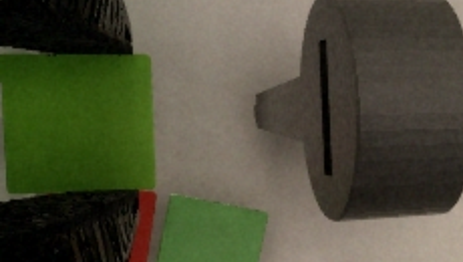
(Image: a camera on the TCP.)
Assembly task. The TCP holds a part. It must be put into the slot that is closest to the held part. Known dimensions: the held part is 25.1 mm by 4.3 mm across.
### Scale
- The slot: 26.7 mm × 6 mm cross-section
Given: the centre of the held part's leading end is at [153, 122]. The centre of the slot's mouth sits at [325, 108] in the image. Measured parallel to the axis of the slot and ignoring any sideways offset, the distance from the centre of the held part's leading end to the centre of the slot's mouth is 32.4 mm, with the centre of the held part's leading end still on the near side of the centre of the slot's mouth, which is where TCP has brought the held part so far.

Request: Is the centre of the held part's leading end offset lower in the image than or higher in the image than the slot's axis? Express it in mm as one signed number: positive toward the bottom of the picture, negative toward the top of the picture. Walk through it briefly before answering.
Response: Leading end at [153, 122], slot at [325, 108]
Gap along the axis ≈ 32.4 mm
Pushed straight in, it lands at [323, 117]
Its miss has a component of 8.8 px toward the bottom of the picture
Scale that way ≈ 5.06 px/mm
Offset = 8.8 / 5.06 = 1.7 mm
Final answer: 1.7
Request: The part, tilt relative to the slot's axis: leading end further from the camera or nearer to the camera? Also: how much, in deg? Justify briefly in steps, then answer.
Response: If it were straight, the part would be seen about 85° from end-on
It's seen about 91° from end-on
Its rear end leans 91 - 85 = 6° further from the camera, so its leading end points nearer to the camera
Final answer: nearer, 6 degrees
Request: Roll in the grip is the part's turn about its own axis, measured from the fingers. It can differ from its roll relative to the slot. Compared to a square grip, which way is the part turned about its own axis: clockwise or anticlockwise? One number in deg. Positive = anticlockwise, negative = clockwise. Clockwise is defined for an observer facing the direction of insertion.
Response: -1
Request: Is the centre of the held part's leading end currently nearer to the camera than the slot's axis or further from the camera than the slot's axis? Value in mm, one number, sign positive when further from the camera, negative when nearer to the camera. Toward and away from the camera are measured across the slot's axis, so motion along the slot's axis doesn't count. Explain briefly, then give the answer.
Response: Leading end at [153, 122], slot at [325, 108]
Gap along the axis ≈ 32.4 mm
Pushed straight in, it lands at [323, 117]
Its miss has a component of 1.9 px further from the camera
Scale that way ≈ 1.24 px/mm
Offset = 1.9 / 1.24 = 1.5 mm
Final answer: 1.5
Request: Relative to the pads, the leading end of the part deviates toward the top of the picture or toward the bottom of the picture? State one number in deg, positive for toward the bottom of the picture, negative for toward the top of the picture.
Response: 0
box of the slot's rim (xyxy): [318, 39, 332, 176]
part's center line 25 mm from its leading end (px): [7, 124]
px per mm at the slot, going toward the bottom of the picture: 5.1
